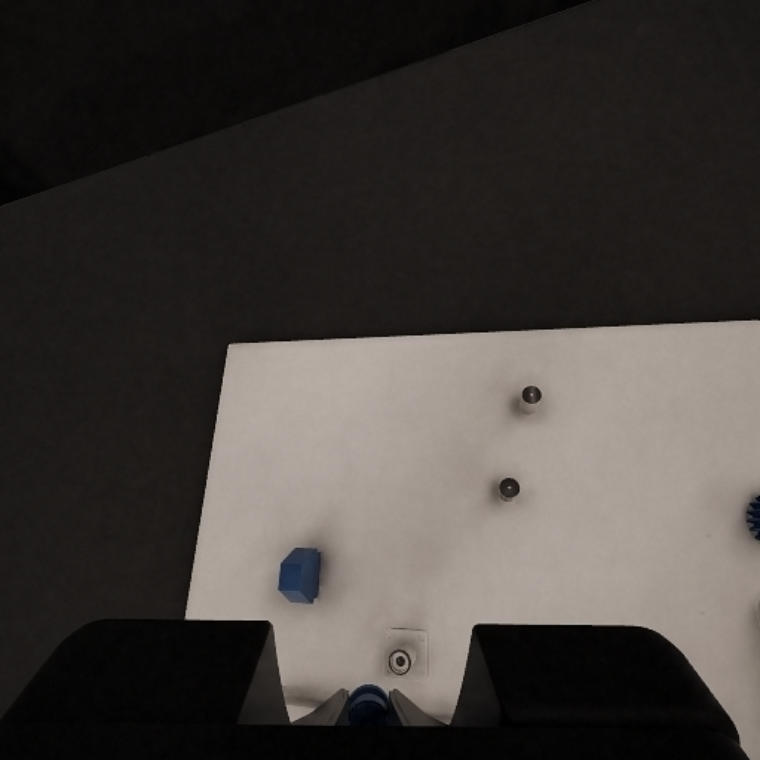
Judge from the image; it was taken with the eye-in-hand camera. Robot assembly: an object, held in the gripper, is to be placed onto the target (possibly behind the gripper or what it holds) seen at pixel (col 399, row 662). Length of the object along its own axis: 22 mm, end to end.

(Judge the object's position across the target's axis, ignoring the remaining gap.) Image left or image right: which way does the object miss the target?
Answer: Image left
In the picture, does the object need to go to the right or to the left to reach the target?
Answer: It needs to go to the right.
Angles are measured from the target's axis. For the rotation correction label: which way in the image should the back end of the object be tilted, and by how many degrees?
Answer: Left, 12°
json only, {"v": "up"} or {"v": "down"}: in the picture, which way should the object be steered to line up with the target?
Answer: {"v": "up"}
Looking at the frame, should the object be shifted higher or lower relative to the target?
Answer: Higher
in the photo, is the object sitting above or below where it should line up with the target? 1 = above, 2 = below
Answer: 2
